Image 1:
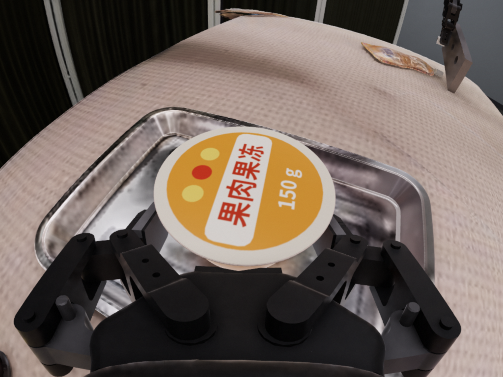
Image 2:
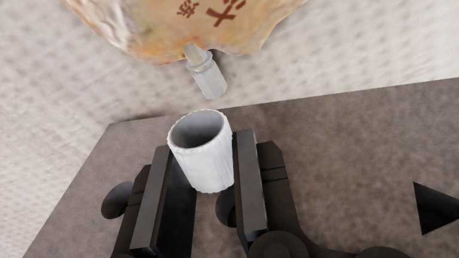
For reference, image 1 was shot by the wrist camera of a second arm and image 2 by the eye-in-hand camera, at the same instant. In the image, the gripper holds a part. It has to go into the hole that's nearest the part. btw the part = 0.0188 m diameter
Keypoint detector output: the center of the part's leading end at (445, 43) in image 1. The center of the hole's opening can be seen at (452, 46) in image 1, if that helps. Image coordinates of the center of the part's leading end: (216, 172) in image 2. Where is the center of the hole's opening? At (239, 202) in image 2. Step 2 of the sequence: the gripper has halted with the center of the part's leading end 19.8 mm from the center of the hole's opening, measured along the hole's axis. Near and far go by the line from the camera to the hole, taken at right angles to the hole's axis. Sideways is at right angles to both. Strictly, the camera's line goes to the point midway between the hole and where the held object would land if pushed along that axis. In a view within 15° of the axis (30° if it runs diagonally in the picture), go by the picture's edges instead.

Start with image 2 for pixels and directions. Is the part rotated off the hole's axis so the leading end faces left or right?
Left

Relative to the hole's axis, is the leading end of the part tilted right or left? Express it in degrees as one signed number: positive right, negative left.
-8.3
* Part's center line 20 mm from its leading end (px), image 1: (437, 39)
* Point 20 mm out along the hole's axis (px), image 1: (445, 42)
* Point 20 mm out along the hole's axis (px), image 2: (217, 172)
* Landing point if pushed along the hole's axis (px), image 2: (238, 201)
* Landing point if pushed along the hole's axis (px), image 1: (452, 46)
